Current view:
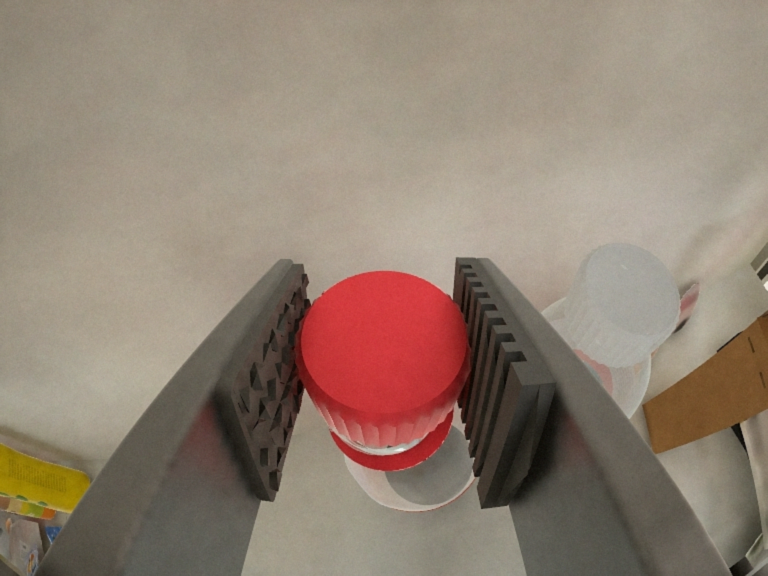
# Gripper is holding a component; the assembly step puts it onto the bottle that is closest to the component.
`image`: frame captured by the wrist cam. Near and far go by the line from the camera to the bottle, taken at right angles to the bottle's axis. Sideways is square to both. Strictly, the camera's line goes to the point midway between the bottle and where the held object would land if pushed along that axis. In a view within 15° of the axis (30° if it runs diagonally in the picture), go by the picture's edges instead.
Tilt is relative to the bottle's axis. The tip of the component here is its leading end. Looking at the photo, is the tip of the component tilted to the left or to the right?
To the left.
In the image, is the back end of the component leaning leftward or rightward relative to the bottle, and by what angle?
Rightward, 11°
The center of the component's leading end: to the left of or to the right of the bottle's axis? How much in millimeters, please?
right, 3 mm
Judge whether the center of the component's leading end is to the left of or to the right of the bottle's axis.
right
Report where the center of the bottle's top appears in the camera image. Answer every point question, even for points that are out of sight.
[376, 390]
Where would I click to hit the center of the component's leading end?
[384, 375]
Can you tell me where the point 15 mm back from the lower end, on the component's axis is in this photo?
[383, 337]
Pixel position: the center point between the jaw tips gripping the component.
[384, 312]
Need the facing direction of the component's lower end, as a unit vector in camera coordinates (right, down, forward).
[0.01, 0.63, 0.78]
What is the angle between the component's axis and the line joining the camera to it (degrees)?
24°
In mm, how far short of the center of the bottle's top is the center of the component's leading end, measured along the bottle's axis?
4 mm
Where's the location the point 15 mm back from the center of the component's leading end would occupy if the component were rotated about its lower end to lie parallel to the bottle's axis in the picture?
[367, 344]
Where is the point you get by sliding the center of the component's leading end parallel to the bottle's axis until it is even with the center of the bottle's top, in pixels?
[387, 380]
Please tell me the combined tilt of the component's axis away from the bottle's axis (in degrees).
11°
